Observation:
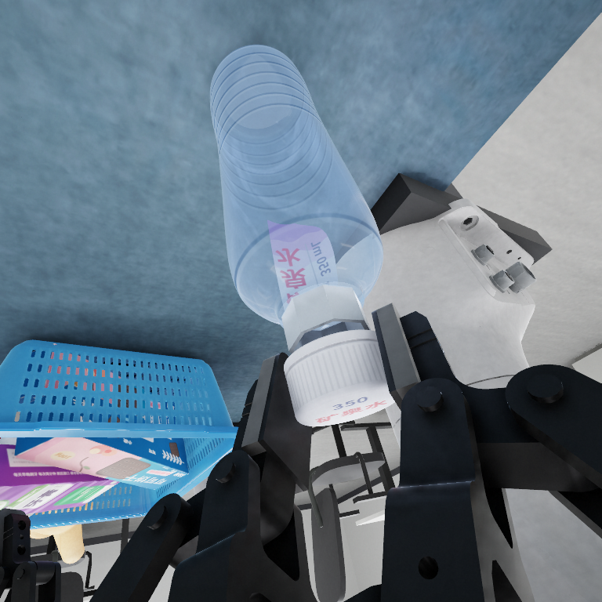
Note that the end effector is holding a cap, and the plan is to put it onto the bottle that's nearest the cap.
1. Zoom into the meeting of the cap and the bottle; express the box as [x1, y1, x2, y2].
[250, 300, 410, 460]
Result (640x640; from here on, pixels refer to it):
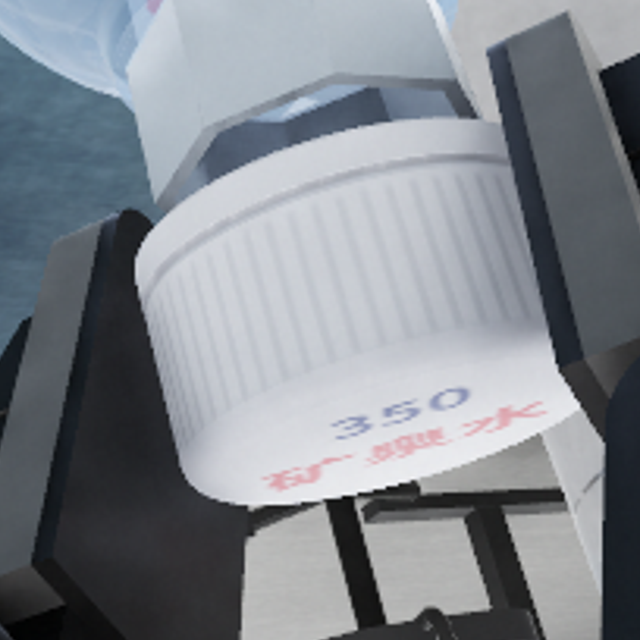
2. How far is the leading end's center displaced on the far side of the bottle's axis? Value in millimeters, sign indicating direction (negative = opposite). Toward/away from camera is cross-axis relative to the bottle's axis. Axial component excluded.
-0.2
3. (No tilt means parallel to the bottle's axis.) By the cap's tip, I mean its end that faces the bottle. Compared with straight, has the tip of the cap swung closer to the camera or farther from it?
closer
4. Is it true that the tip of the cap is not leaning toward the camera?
No
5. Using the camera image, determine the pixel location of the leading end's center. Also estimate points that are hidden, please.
(340, 222)
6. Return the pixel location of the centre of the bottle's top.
(325, 170)
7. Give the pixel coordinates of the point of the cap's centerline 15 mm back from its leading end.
(397, 409)
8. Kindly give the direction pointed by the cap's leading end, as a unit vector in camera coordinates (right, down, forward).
[-0.23, -0.82, 0.52]
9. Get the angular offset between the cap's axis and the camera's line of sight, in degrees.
68°
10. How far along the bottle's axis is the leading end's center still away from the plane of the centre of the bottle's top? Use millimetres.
4.9 mm
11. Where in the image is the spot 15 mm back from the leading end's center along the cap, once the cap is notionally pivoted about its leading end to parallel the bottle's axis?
(395, 403)
